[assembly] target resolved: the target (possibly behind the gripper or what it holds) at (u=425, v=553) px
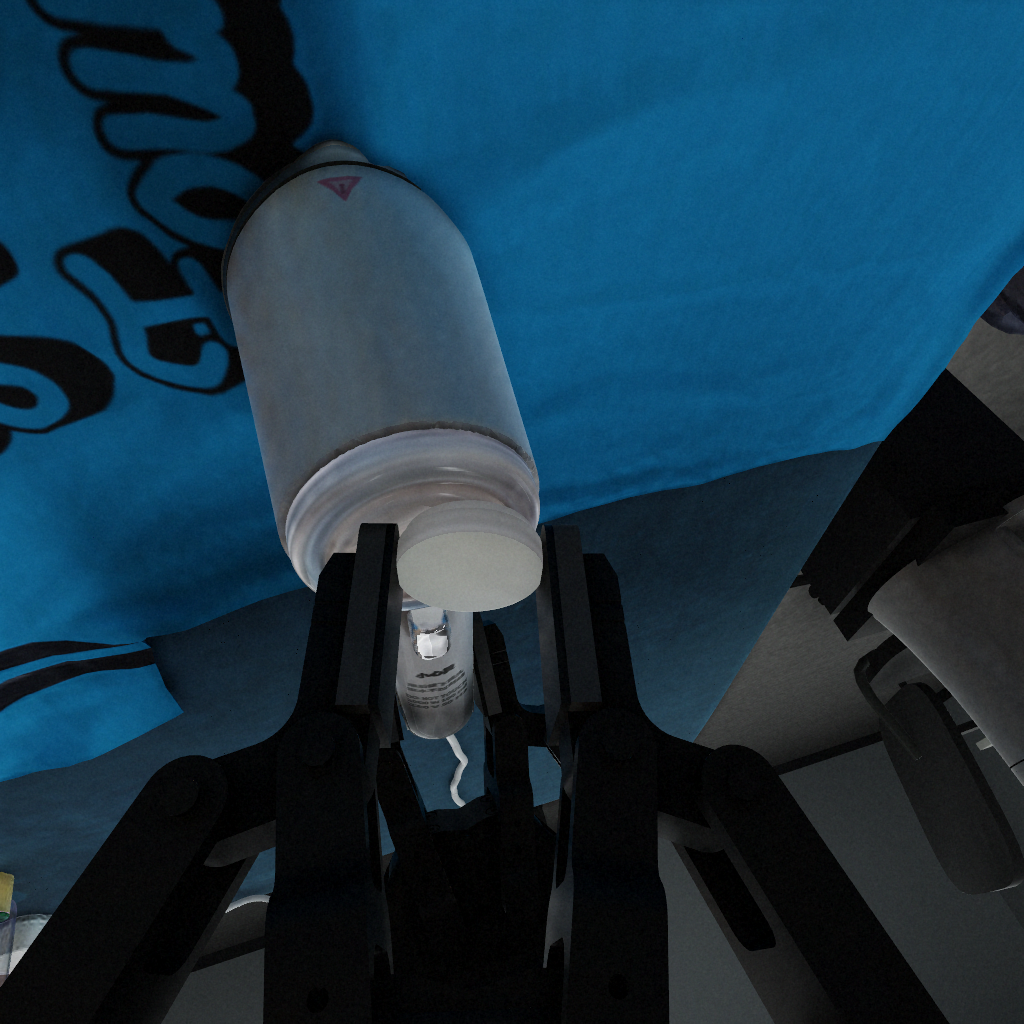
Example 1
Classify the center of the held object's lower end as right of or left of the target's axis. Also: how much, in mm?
9.8 mm right
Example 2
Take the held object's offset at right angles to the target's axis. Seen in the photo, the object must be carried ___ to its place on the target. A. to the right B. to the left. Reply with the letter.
B
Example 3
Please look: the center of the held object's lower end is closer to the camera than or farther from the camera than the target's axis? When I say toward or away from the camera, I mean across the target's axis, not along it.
Closer
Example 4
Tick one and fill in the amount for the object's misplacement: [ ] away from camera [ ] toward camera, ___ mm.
Toward camera, 6.4 mm
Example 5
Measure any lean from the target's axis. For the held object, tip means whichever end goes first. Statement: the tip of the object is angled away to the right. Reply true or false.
true
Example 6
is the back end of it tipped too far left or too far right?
left
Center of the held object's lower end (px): (470, 541)
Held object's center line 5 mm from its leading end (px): (470, 561)
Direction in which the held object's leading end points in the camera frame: [-0.04, -0.79, 0.62]
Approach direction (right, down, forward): [-0.29, -0.76, 0.58]
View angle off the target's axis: 55°
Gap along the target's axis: 4.6 mm
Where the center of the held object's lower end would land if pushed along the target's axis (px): (464, 524)
